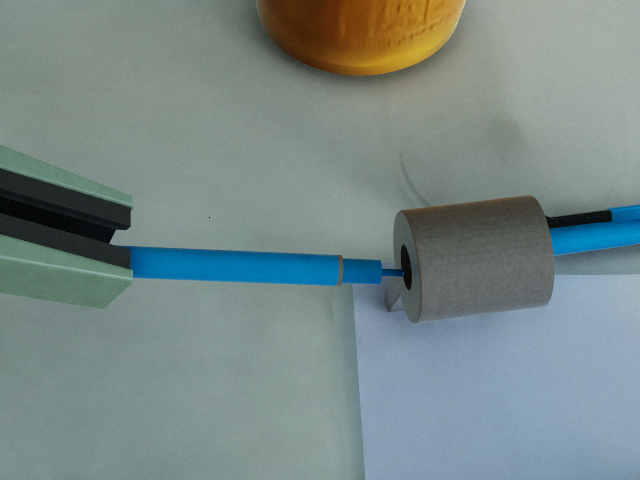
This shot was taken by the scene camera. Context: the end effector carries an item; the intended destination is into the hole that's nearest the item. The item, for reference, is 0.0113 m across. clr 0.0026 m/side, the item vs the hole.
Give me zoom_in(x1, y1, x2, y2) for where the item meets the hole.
zoom_in(290, 210, 450, 370)
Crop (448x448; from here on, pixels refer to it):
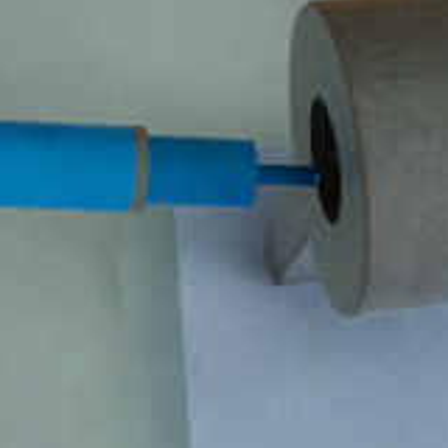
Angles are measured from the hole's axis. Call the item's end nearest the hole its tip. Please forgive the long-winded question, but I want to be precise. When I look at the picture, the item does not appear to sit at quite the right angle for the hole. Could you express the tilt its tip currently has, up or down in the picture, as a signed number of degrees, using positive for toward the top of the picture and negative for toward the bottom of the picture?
-9°
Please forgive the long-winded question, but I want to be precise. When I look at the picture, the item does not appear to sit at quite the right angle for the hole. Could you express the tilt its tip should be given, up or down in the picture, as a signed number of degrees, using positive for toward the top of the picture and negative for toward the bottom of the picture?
+9°
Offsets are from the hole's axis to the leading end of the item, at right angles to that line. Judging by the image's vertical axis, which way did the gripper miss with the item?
Down
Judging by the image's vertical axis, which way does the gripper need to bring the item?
Up
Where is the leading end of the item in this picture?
(320, 177)
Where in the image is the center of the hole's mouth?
(325, 160)
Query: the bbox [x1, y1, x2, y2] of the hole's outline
[309, 95, 341, 224]
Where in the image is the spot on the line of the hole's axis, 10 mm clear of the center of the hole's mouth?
(248, 169)
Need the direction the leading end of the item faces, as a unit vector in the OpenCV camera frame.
[0.99, 0.04, 0.16]
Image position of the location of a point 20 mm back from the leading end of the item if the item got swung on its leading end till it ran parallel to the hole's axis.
(167, 196)
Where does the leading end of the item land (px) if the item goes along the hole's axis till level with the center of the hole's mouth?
(327, 176)
